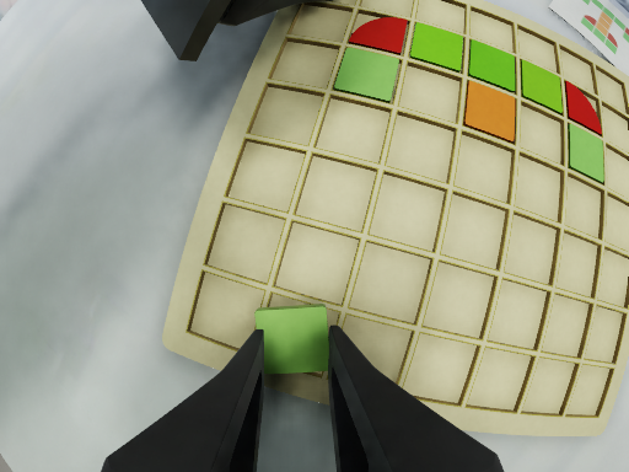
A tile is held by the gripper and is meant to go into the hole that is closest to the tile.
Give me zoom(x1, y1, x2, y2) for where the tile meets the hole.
zoom(190, 250, 370, 430)
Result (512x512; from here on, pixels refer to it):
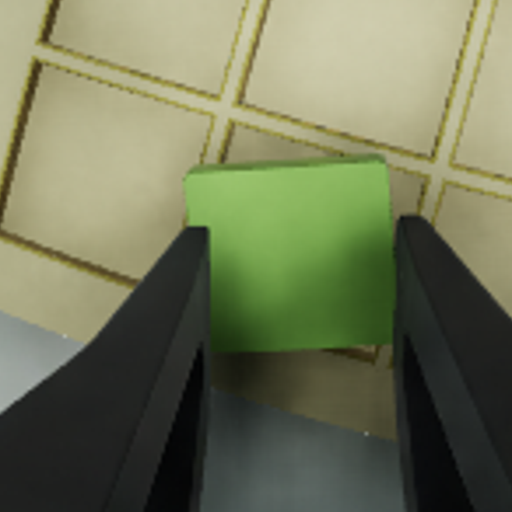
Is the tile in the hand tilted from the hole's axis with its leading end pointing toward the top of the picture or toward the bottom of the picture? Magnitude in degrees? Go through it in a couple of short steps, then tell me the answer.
Leading end at [295, 251]
10 mm back along its center line: [289, 282]
If it were straight, that would be at [285, 266]
The difference has a component of 16.7 px toward the bottom of the picture
At about 8.22 px/mm, that's 16.7 / 8.22 = 2.0 mm
Its back end leans asin(2.0 / 10) = 12° that way, so its leading end points toward the top of the picture
Answer: Up, 12°
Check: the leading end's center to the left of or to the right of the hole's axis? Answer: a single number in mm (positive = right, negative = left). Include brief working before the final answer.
Leading end at [295, 251], hole at [301, 243]
Gap along the axis ≈ 4.5 mm
Pushed straight in, it lands at [299, 245]
Its miss has a component of 1.7 px left
Scale that way ≈ 7.57 px/mm
Offset = 1.7 / 7.57 = 0.2 mm
Answer: -0.2
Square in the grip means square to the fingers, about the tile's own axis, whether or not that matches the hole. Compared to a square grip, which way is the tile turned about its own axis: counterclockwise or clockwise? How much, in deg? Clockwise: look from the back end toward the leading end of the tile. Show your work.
Across its leading end, its midline runs from [198, 255] to [394, 244]
Square in the fingers, that would run from [198, 246] to [394, 254]
So it's rolled about 6° counterclockwise
Answer: Counterclockwise, 6°
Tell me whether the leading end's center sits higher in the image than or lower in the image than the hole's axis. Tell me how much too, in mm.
Lower, 0.2 mm
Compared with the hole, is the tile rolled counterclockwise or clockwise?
Counterclockwise
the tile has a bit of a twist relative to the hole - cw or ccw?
ccw
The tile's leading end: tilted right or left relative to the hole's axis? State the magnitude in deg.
Left, 3°
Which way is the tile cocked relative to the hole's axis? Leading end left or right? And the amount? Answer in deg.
Left, 3°
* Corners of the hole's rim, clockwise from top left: [231, 122], [426, 178], [372, 360], [181, 302]
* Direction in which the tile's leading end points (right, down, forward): [0.01, -0.07, 1.00]
